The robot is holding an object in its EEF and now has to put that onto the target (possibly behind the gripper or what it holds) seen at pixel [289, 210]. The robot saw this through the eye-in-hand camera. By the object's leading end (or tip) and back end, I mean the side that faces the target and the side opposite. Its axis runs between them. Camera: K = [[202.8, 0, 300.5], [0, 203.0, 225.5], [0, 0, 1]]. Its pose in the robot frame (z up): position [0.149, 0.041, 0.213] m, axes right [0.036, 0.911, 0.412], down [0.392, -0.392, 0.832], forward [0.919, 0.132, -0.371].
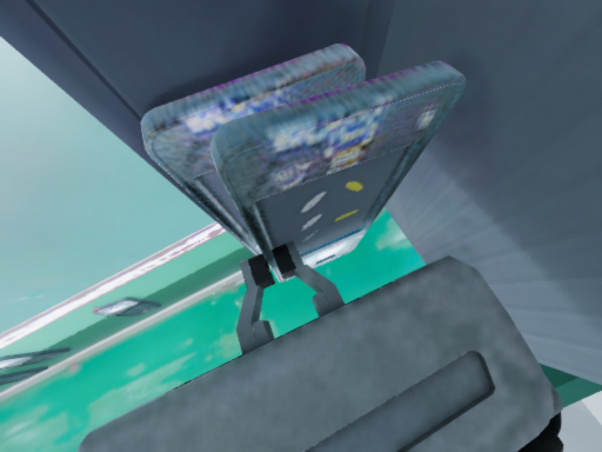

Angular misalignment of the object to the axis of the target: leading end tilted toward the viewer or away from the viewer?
Away

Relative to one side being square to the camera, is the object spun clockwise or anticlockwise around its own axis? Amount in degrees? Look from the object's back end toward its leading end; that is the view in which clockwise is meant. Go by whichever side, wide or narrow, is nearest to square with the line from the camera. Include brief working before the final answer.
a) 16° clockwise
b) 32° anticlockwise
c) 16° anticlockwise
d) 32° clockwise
Across its leading end, its midline runs from [260, 245] to [373, 199]
Square to the camera, that would run from [265, 250] to [376, 189]
So it's rolled about 16° clockwise
Answer: a

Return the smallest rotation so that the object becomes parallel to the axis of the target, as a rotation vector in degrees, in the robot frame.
[0, 1, 0]

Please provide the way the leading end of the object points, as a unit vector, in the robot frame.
[0.03, 0.00, -1.00]

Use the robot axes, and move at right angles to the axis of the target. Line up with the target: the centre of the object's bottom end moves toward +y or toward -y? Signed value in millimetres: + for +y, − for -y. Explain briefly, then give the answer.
Move to the right ≈ -15.6 mm, along [-0.18, 0.98, 0.00]
Move away from the viewer ≈ 1.5 mm, along [0.98, 0.18, 0.00]
y: -15.6 × 0.98 + 1.5 × 0.18 = -15.0 mm
Answer: -15.0

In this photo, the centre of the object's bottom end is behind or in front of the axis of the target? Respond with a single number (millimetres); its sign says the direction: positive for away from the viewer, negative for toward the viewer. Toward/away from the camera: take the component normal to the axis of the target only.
-1.5

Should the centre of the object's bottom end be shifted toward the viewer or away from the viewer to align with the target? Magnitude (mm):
Away, 1.5 mm

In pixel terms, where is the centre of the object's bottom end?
[319, 220]

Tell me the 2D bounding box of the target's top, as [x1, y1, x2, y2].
[125, 47, 373, 261]

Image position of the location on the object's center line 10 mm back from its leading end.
[326, 232]

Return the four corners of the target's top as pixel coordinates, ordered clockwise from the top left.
[125, 137], [373, 47], [333, 230], [263, 261]

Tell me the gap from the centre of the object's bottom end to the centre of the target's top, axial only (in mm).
18.3 mm

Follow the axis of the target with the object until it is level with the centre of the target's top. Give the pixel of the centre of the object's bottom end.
[308, 199]

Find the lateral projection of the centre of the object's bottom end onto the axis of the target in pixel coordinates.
[300, 231]
